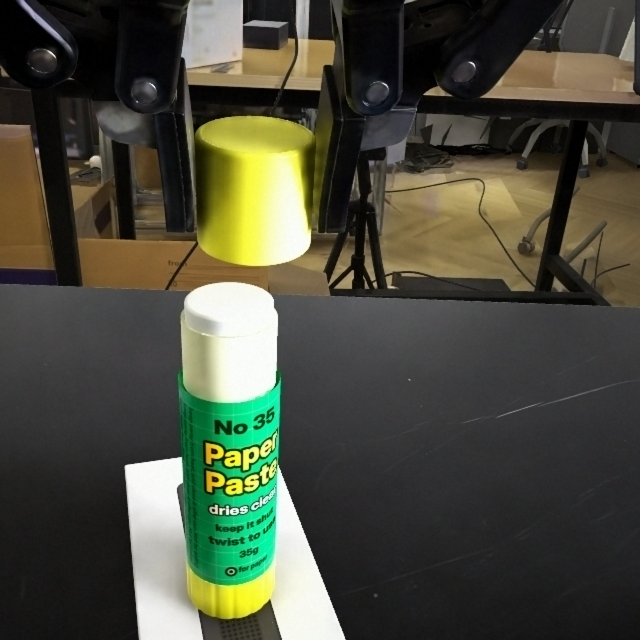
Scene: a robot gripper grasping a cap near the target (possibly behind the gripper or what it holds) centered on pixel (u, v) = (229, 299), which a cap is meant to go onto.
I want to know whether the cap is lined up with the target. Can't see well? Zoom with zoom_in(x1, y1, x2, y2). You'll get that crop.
zoom_in(90, 100, 380, 390)
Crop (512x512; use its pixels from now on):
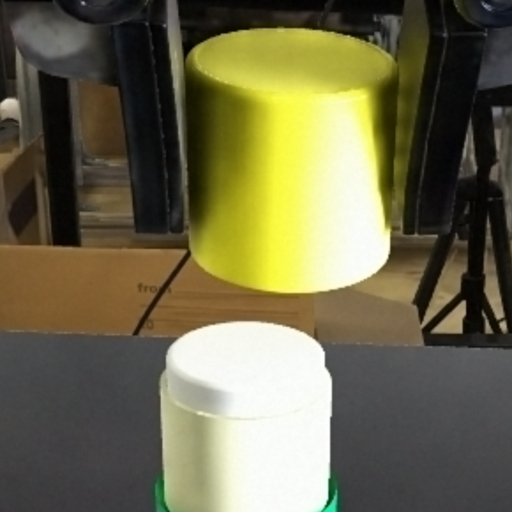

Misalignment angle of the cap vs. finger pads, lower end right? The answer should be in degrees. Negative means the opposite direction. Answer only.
-1

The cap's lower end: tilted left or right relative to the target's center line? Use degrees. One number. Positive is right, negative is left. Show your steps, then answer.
Lower end at [290, 245]
20 mm back along its center line: [292, 120]
If it were straight, that would be at [291, 115]
The difference has a component of 0.4 px right
At about 6.95 px/mm, that's 0.4 / 6.95 = 0.1 mm
Its upper end leans asin(0.1 / 20) = 0° that way
Final answer: 0

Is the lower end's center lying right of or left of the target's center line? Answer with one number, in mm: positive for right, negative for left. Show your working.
Lower end at [290, 245], target at [246, 351]
Gap along the axis ≈ 17.2 mm
Pushed straight on, it lands at [289, 347]
Its miss has a component of 42.9 px right
Scale that way ≈ 6.36 px/mm
Offset = 42.9 / 6.36 = 6.7 mm
Final answer: 6.7

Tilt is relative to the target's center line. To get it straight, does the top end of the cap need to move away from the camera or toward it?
Away

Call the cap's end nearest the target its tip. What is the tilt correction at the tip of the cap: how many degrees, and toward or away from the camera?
7° toward the camera
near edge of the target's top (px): [244, 387]
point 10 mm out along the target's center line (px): [245, 292]
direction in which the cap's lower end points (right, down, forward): [-0.07, 0.83, 0.55]
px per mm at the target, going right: 6.4
